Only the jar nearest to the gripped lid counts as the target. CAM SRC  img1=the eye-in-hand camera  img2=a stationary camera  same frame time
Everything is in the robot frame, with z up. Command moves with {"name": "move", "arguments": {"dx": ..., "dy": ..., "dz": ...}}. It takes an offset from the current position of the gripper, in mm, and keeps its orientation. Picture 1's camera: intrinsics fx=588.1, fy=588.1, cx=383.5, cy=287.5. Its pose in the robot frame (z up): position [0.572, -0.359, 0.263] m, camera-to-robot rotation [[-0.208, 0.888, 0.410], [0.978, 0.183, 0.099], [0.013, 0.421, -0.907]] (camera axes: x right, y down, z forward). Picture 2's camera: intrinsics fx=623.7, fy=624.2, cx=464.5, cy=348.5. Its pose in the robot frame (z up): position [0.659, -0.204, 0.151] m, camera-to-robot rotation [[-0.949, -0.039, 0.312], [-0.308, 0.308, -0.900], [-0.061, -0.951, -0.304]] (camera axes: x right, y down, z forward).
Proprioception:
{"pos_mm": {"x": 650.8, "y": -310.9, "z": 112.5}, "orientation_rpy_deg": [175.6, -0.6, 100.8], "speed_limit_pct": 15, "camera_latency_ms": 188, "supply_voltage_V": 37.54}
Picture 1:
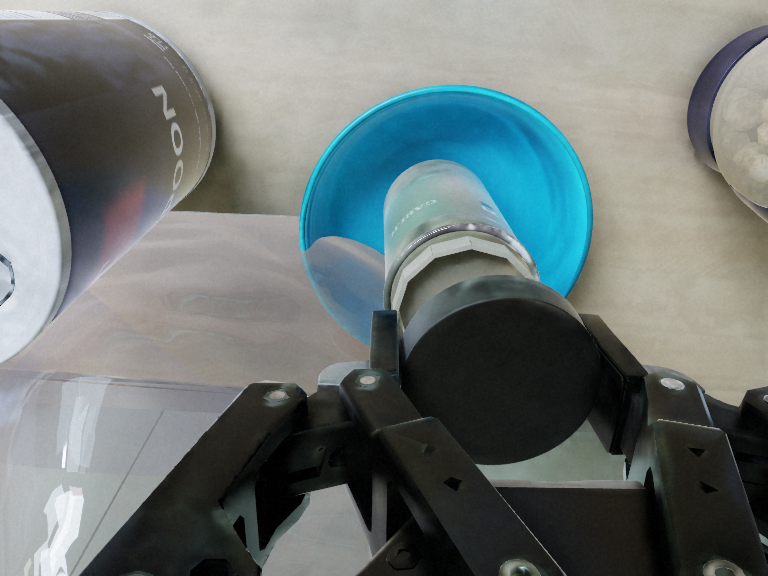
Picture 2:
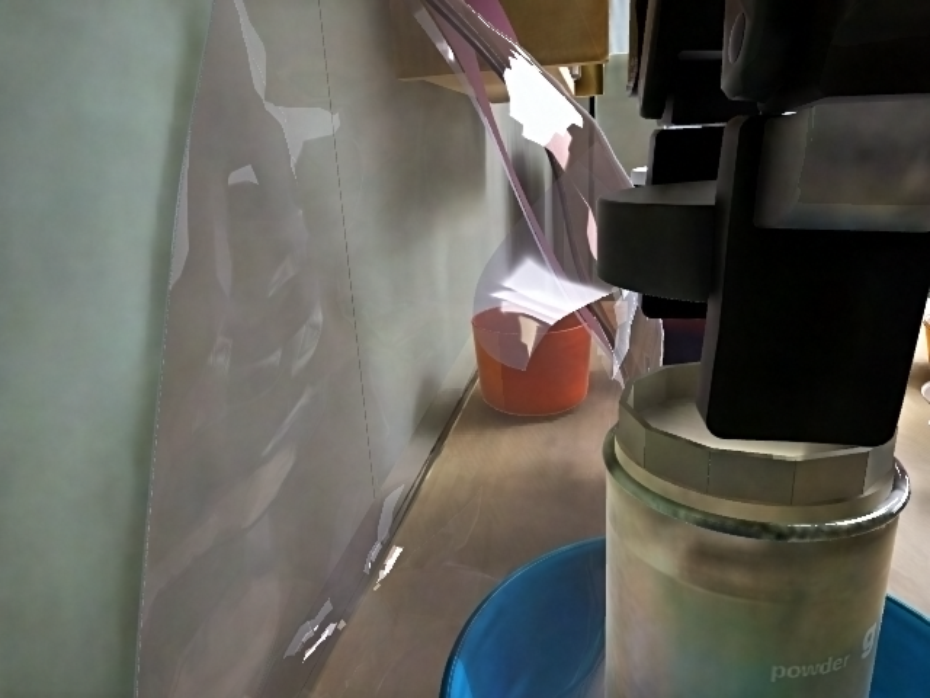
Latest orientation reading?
[175.6, -0.6, 100.8]
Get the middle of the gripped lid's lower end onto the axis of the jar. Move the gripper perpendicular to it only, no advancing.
{"name": "move", "arguments": {"dx": -0.7, "dy": -3.6, "dz": 0.0}}
